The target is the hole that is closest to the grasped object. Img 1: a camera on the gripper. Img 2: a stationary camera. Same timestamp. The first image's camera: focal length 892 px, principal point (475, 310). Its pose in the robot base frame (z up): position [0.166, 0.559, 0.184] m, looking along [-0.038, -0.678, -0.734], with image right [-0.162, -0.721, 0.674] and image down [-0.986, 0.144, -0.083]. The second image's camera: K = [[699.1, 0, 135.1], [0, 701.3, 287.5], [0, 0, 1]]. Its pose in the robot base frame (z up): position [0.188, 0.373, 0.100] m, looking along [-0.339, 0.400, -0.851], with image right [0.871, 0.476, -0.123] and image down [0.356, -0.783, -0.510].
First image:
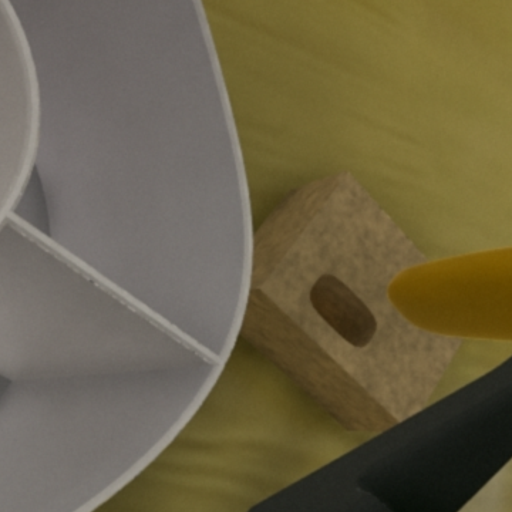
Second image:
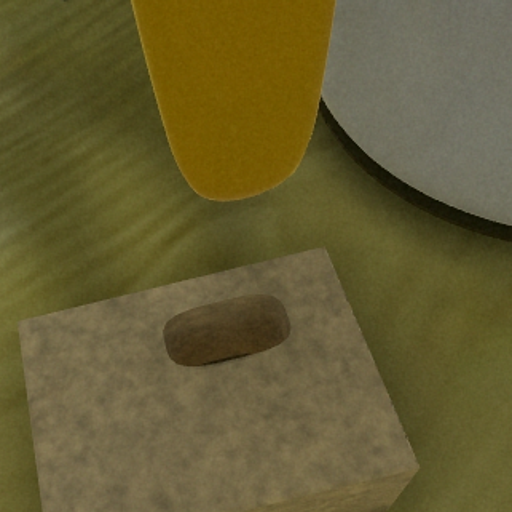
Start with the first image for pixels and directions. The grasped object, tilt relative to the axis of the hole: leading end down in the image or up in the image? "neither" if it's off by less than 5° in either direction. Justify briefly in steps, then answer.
Leading end at (401, 302)
20 mm back along its center line: (457, 299)
If it were straight, that would be at (458, 294)
The difference has a component of 4.8 px down in the image
At about 4.66 px/mm, that's 4.8 / 4.66 = 1.0 mm
Its rear end leans asin(1.0 / 20) = 3° that way, so its leading end points up in the image
Answer: neither
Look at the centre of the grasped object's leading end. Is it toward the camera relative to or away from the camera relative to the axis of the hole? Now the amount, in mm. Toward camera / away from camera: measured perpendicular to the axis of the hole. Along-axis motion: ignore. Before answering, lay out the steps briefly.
The first image: leading end at (401, 302), hole at (344, 311)
The second image: leading end at (243, 187), hole at (226, 329)
Let g be the gap along the axis, d the offset away from the first image's camera, and s the offset downward in the first image
s ≈ 0.0 mm
In the first image it looks 13.2 mm out along the axis: 0.57 g + 0.82 d = 13.2
In the second image it looks 20.1 mm out along the axis: 0.46 g - 0.79 d + 0.41 s = 20.1
Solving: g = 32.5 mm, d = -6.5 mm
Answer: Toward, 6.5 mm
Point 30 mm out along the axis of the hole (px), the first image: (415, 300)
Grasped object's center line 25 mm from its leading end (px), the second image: (236, 40)
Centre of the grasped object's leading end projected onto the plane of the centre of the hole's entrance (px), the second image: (242, 301)
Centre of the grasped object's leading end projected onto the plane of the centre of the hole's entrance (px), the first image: (323, 314)
